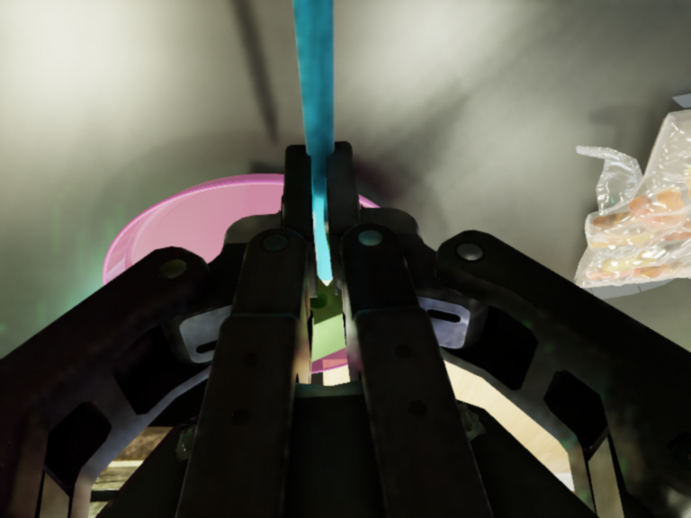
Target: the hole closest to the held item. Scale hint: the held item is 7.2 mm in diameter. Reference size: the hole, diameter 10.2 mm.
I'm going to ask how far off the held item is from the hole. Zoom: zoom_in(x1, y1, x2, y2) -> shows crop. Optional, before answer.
zoom_in(270, 180, 410, 320)
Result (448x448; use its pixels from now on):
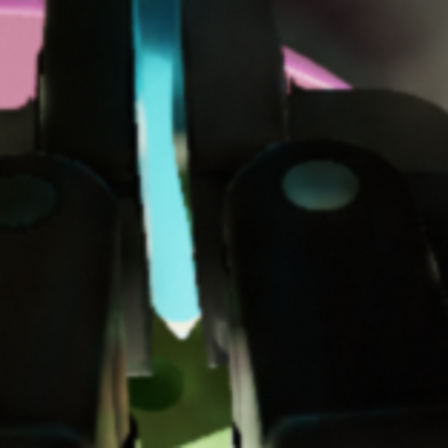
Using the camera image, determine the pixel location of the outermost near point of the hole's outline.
[144, 410]
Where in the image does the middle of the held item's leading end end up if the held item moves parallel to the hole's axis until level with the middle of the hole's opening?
[168, 398]
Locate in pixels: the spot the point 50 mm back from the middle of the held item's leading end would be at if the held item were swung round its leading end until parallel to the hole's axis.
[238, 72]
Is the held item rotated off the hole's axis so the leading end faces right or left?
Right
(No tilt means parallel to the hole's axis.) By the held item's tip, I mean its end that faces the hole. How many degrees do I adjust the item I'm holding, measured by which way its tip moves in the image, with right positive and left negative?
-5°
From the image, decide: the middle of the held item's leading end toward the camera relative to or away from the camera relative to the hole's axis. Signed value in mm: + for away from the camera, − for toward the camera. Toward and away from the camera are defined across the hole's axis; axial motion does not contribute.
-2.1
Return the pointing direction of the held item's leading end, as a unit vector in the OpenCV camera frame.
[-0.02, 0.39, 0.92]
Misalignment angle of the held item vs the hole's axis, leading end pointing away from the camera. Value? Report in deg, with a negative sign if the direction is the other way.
18
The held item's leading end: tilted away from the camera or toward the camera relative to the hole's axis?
Away
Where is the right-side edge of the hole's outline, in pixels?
[184, 389]
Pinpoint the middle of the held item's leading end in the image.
[181, 335]
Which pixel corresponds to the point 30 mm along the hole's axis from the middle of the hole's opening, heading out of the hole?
[176, 251]
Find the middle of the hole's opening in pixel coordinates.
[150, 382]
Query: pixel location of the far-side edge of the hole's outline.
[156, 355]
